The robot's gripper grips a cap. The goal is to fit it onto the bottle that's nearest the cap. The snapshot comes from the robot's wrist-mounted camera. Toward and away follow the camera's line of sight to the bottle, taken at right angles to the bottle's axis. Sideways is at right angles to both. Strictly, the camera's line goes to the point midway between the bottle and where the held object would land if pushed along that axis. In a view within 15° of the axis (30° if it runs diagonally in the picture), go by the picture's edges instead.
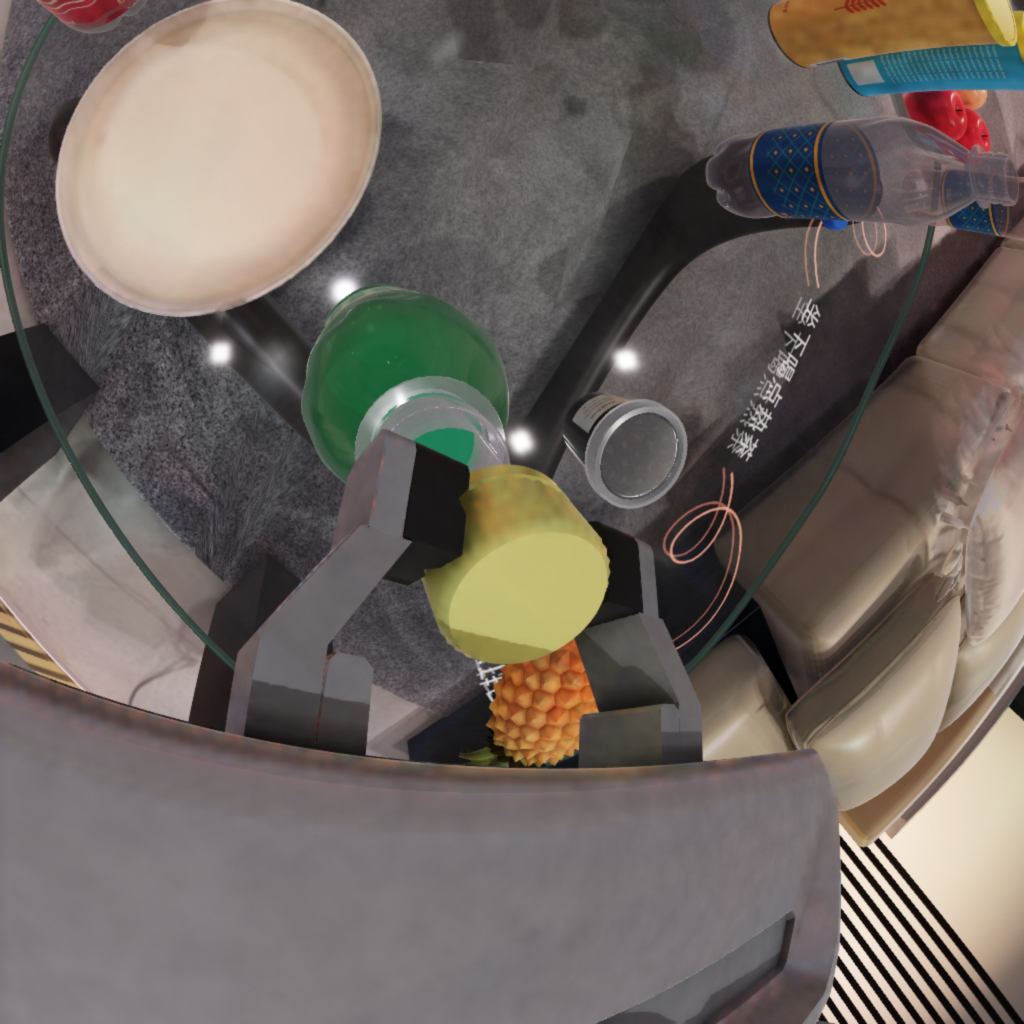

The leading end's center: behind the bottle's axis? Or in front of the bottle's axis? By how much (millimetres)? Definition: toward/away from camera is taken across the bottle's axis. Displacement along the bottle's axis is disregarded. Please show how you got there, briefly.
Leading end at x=494, y=539, bottle at x=446, y=484
Gap along the axis ≈ 4.9 mm
Pushed straight on, it lands at x=487, y=527
Its miss has a component of 57.5 px away from the viewer
Scale that way ≈ 4.59 px/mm
Offset = 57.5 / 4.59 = 12.5 mm
Final answer: Behind, 12.5 mm
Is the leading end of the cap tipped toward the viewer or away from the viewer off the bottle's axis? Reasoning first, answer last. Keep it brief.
Leading end at x=494, y=539
10 mm back along its center line: x=512, y=570
If it were straight, that would be at x=511, y=568
The difference has a component of 3.0 px away from the viewer
At about 4.56 px/mm, that's 3.0 / 4.56 = 0.7 mm
Its tail end leans asin(0.7 / 10) = 4° that way, so its leading end points toward the viewer
Final answer: Toward
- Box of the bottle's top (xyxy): [378, 418, 512, 544]
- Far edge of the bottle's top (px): x=475, y=535
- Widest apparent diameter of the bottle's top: 138 px
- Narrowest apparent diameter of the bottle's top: 123 px
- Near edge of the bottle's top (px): x=415, y=425
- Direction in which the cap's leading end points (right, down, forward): [-0.33, -0.49, 0.81]
